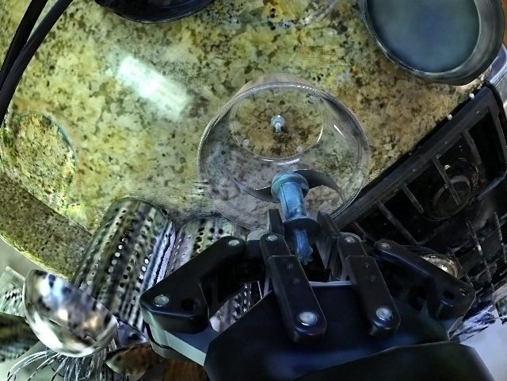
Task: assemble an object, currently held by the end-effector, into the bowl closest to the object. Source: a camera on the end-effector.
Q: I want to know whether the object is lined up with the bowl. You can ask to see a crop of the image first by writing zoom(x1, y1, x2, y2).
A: zoom(70, 20, 370, 320)
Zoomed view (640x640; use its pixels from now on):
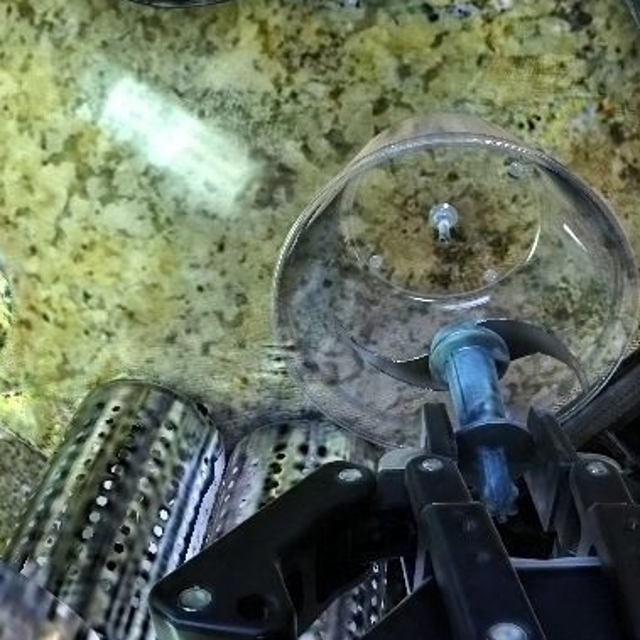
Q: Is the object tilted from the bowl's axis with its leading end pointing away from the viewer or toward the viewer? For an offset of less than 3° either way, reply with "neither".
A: neither
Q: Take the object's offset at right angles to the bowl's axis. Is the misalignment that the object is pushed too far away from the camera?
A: Yes
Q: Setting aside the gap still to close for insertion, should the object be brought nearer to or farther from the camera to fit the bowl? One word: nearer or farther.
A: nearer
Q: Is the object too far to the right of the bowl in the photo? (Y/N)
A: Y
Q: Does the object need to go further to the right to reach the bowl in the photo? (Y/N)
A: N
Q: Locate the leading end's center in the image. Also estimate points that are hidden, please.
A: (466, 347)
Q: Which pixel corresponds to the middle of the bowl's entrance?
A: (458, 323)
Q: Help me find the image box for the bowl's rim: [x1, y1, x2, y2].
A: [278, 145, 630, 449]
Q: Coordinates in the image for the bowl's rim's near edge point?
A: (428, 147)
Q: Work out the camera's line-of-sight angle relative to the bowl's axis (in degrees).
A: 34°
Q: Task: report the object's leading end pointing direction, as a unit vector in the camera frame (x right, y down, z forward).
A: [0.01, -0.60, 0.80]
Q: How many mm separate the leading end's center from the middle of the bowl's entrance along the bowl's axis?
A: 2.2 mm
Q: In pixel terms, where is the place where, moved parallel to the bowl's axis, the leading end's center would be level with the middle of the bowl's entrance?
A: (466, 343)
